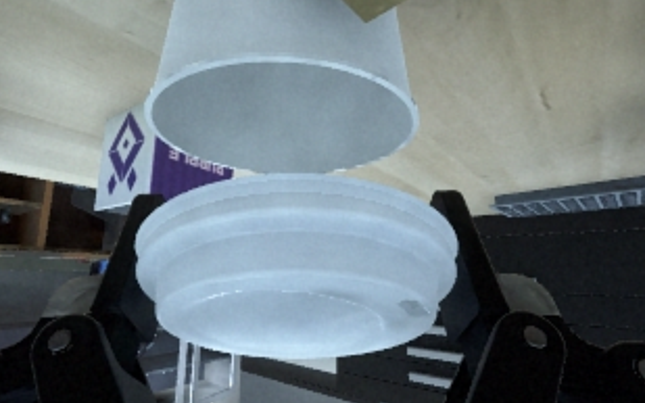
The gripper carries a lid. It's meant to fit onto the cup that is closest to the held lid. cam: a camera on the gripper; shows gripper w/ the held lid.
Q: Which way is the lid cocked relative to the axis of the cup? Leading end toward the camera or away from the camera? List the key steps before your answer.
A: If it were straight, the lid would be seen about 89° from end-on
It's seen about 65° from end-on
Its tail end leans 89 - 65 = 24° toward the camera, so its leading end points away from the camera
So: Away
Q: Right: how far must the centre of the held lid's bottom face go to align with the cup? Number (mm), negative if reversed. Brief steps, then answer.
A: Leading end at (297, 272), cup at (284, 137)
Gap along the axis ≈ 39.6 mm
Pushed straight on, it lands at (299, 137)
Its miss has a component of 15.2 px right
Scale that way ≈ 3.35 px/mm
Offset = 15.2 / 3.35 = 4.5 mm
So: -4.5
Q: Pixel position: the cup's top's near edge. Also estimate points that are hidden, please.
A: (281, 55)
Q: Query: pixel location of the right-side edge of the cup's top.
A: (411, 141)
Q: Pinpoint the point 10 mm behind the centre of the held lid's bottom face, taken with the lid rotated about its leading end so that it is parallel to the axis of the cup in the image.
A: (296, 310)
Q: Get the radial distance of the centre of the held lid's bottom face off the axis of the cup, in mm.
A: 4.5 mm
